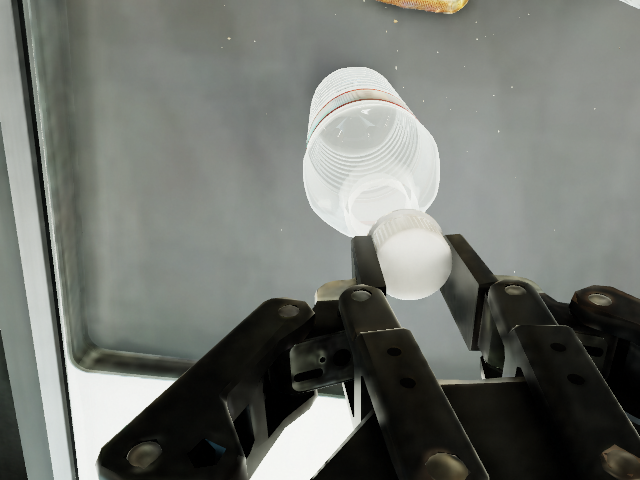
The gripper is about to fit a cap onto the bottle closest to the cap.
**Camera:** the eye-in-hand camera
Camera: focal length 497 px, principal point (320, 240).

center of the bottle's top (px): (380, 214)
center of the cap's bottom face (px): (403, 245)
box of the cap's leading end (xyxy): [363, 208, 443, 280]
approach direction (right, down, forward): [0.02, -0.43, 0.90]
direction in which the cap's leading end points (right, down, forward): [-0.04, -0.40, 0.91]
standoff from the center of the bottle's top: 9.3 mm
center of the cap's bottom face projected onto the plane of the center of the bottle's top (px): (400, 233)

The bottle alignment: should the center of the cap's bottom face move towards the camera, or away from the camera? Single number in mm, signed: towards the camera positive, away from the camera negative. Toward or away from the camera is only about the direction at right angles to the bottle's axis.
9.3

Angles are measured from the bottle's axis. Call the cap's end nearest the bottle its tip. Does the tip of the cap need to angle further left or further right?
Further right

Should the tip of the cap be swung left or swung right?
It should be swung right.

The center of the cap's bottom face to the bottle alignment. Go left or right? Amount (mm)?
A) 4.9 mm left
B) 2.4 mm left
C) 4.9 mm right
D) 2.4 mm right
A

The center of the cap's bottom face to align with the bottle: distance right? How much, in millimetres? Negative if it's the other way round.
-4.9
